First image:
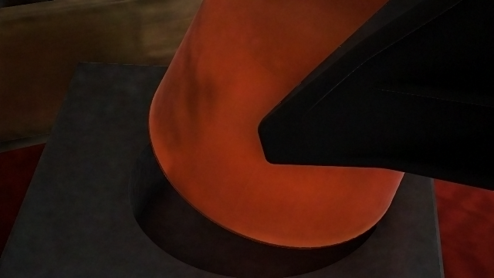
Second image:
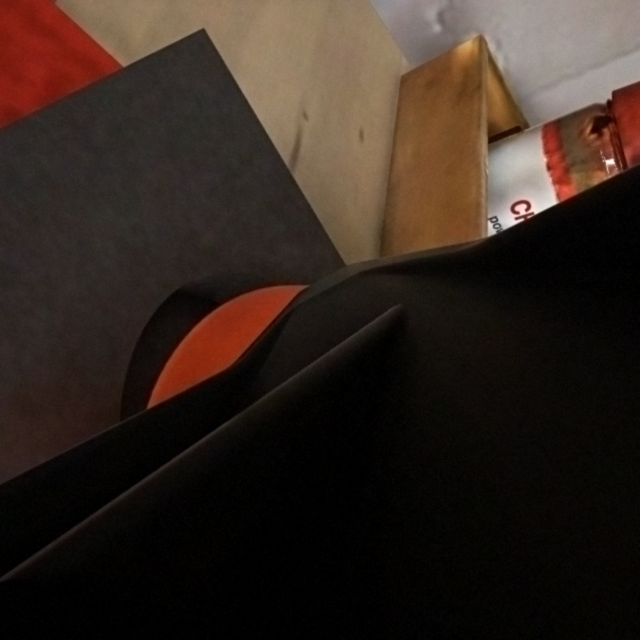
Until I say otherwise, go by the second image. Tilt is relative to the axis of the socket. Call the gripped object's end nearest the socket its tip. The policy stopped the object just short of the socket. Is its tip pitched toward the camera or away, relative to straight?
Its tip is pitched away from the camera.

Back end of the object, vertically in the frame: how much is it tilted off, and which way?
5.4°, down

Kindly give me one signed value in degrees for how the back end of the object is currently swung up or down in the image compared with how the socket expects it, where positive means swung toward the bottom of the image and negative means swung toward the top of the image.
+5.4°

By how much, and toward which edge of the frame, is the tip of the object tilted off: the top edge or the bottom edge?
5.4° toward the top edge

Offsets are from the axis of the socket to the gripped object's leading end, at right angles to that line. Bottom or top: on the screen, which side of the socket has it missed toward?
bottom

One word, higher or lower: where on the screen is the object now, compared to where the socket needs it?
lower
